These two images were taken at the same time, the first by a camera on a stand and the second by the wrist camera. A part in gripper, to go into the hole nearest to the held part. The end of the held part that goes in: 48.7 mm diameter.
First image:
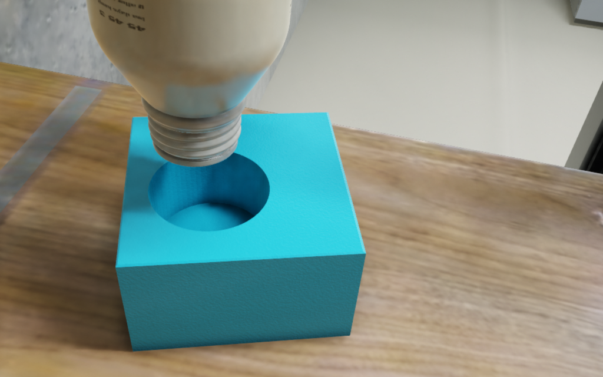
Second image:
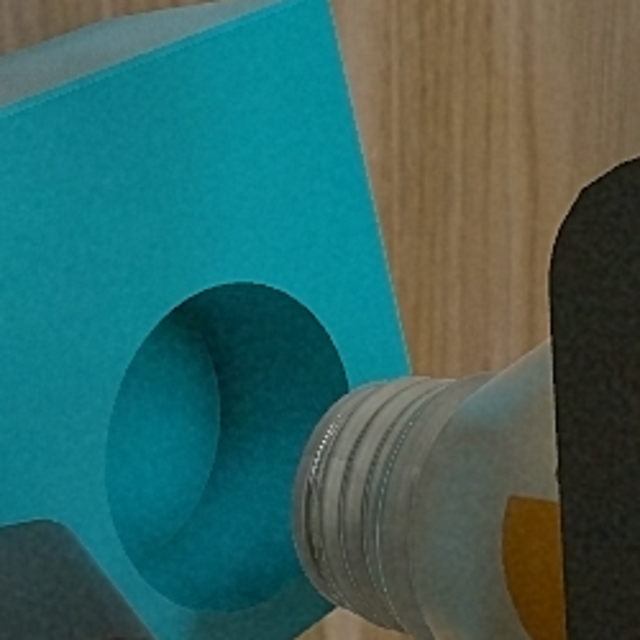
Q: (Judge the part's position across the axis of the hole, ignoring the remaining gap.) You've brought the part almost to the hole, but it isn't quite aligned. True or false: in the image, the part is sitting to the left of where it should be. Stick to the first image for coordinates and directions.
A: True
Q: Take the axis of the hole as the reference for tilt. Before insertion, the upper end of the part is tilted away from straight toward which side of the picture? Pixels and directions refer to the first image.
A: Right
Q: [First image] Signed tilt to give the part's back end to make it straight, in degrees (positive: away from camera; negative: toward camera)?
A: -2°
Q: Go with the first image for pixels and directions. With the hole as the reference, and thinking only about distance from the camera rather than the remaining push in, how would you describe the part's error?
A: Closer to the camera than the target
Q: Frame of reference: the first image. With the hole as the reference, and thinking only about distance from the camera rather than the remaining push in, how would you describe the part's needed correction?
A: Further from the camera
